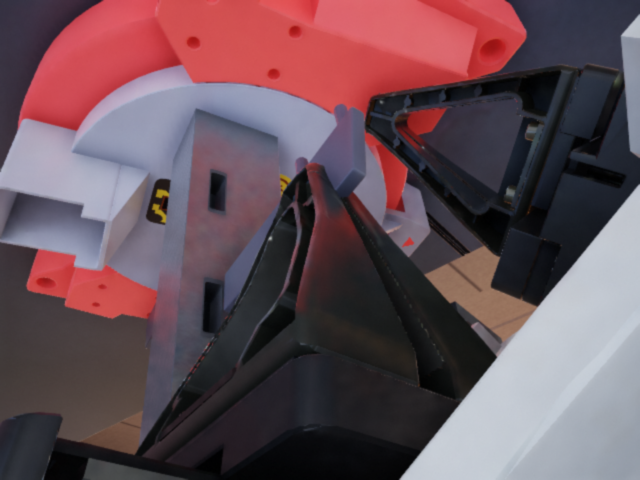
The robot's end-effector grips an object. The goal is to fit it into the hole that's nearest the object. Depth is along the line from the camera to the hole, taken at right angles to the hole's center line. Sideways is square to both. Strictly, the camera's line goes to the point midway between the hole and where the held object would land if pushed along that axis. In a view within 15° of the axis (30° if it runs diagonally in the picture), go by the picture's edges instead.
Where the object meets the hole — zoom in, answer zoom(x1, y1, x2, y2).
zoom(170, 240, 280, 350)
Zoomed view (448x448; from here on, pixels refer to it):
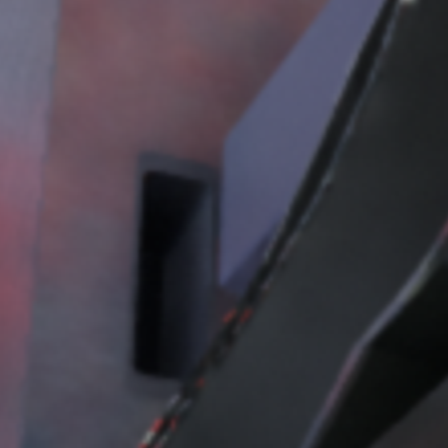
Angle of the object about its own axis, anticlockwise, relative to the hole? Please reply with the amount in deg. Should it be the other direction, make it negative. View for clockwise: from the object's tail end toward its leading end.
-4
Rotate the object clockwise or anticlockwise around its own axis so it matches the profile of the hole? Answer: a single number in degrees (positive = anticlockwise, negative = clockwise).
+4
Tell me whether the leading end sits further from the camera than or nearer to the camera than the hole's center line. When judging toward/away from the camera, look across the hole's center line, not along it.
further
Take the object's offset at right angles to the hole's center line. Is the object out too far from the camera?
Yes
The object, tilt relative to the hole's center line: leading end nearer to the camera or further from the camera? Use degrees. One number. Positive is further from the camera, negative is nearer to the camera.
-10
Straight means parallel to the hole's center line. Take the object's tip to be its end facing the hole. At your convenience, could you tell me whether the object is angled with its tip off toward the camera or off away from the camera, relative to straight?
Toward
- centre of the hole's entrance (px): (174, 274)
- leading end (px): (241, 223)
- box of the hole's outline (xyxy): [132, 168, 212, 385]
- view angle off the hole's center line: 37 deg
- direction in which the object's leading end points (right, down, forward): [-0.56, 0.65, 0.51]
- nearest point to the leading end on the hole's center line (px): (197, 240)
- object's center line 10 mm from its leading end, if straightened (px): (294, 148)
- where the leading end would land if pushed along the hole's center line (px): (218, 256)
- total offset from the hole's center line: 4.0 mm
